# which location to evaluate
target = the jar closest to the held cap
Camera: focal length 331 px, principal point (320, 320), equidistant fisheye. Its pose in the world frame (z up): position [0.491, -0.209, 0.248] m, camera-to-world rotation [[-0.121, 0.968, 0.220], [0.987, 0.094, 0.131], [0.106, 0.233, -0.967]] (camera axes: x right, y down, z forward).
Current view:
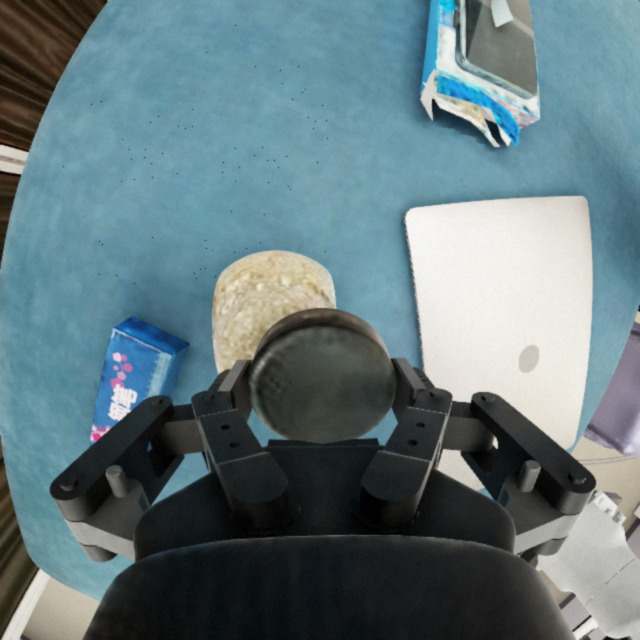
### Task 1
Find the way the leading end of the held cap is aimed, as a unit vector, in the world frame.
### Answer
[-0.18, 0.08, -0.98]
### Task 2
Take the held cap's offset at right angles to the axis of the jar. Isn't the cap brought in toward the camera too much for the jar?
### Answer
No
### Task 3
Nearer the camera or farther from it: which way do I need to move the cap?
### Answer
Nearer the camera.
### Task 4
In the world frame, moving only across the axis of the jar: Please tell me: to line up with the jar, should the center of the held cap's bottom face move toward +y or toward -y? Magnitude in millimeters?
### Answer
23.3 mm -y
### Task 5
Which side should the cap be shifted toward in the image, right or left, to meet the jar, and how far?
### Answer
Left, 22.2 mm
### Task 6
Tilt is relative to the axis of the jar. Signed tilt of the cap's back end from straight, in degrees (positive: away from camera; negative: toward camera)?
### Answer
+9°
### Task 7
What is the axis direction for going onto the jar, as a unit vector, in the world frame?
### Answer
[0.00, 0.00, -1.00]
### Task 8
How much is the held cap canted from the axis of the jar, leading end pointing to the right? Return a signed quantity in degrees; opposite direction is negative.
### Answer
+7
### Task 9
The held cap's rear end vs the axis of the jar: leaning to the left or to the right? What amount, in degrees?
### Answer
7° left
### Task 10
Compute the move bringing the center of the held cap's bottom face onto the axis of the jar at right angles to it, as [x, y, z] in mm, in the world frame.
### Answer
[-2.9, -23.3, 0.0]
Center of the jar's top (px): (273, 354)
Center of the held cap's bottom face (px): (321, 371)
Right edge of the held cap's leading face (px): (389, 366)
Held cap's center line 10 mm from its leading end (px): (321, 383)
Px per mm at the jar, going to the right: 2.0
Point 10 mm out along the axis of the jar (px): (273, 362)
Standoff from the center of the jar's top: 9.8 mm
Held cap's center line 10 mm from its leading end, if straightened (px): (324, 379)
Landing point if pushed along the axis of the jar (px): (319, 364)
